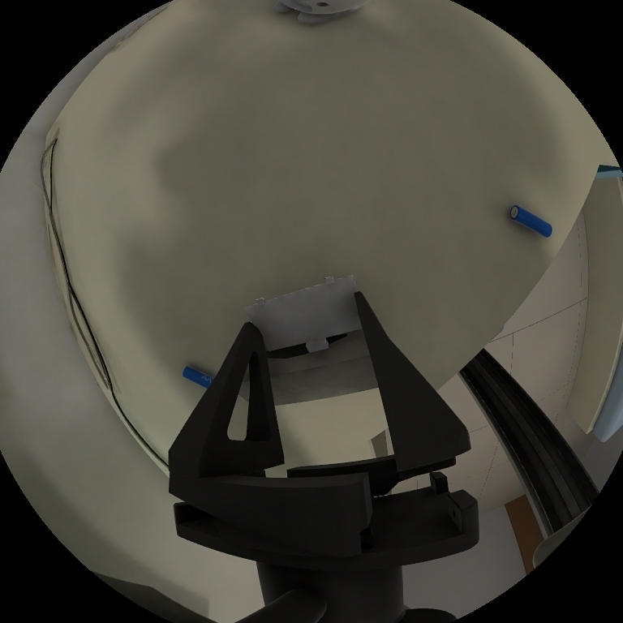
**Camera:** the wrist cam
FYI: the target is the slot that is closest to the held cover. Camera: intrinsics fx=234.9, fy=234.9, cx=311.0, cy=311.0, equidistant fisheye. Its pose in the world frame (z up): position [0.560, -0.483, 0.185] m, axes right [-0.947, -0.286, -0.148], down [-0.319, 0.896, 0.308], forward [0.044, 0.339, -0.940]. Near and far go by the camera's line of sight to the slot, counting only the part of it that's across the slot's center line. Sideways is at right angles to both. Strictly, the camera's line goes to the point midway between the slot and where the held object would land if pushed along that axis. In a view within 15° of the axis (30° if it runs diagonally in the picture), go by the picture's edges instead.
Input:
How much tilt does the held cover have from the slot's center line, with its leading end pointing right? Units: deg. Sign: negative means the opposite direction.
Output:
-4
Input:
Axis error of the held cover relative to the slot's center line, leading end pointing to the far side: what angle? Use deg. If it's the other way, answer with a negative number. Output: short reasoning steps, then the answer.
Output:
Leading end at [318, 347]
30 mm back along its center line: [298, 303]
If it were straight, that would be at [298, 310]
The difference has a component of 6.0 px to the far side
At about 1.23 px/mm, that's 6.0 / 1.23 = 4.9 mm
Its rear end leans asin(4.9 / 30) = 9° that way, so its leading end points to the near side
Answer: -9
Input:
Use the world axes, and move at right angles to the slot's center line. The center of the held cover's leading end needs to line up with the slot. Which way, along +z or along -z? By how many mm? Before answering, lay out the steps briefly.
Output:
Move right ≈ -11.7 mm, along [-0.64, -0.67, -0.37]
Move to the far side ≈ 12.6 mm, along [0.56, -0.08, -0.82]
z: -11.7 × -0.37 + 12.6 × -0.82 = -6.0 mm
Answer: 6.0 mm -z
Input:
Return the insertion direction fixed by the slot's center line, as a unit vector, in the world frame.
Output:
[-0.52, 0.74, -0.42]
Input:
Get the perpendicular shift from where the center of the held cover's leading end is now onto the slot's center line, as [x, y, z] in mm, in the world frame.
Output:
[14.5, 6.8, -6.0]
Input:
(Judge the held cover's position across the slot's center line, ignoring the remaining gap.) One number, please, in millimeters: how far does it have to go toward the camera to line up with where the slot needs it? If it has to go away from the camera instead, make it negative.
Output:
-12.6 mm
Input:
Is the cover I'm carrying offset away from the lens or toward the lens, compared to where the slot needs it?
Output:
It's offset toward the lens.
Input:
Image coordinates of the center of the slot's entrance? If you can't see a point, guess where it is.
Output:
[296, 349]
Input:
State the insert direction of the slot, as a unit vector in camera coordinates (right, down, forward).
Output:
[0.35, 0.70, 0.63]
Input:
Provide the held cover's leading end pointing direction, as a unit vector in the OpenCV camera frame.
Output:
[0.34, 0.80, 0.49]
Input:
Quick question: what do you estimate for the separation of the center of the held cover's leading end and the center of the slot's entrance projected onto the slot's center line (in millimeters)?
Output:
4.4
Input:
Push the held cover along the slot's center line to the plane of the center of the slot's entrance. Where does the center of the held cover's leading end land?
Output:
[321, 352]
